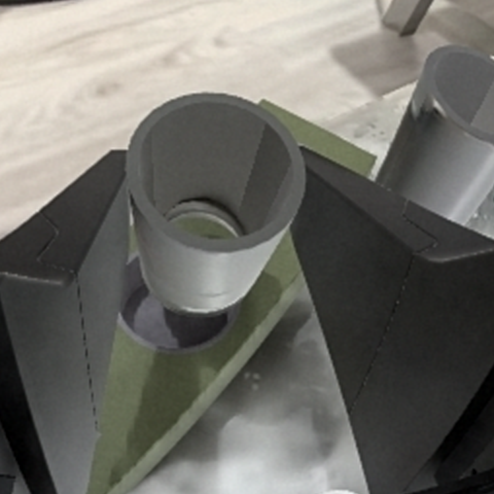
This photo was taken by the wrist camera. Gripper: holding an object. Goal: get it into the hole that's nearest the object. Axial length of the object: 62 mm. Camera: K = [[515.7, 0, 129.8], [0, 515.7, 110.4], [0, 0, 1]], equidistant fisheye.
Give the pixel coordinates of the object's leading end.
(197, 262)
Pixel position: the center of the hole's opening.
(175, 294)
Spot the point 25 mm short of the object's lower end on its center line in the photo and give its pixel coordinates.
(203, 234)
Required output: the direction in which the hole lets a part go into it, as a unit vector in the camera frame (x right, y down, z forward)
[0.06, 0.73, 0.68]
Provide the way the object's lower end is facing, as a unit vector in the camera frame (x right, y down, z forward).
[0.06, 0.55, 0.83]
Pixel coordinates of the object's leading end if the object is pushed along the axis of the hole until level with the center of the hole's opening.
(196, 275)
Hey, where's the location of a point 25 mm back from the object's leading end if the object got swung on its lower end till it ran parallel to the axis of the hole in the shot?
(201, 213)
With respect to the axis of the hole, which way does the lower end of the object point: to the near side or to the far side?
far side
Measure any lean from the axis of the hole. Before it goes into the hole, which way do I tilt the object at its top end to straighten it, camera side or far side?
Far side
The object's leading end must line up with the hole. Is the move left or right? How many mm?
6.1 mm left
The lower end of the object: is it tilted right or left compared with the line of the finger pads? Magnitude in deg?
2° right
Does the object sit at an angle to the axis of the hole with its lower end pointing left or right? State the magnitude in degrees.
1° left
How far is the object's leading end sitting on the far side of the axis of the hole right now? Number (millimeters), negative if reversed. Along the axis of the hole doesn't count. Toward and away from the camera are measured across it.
7.0
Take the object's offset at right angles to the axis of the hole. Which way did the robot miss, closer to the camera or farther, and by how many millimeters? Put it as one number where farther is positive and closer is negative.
+7.0 mm
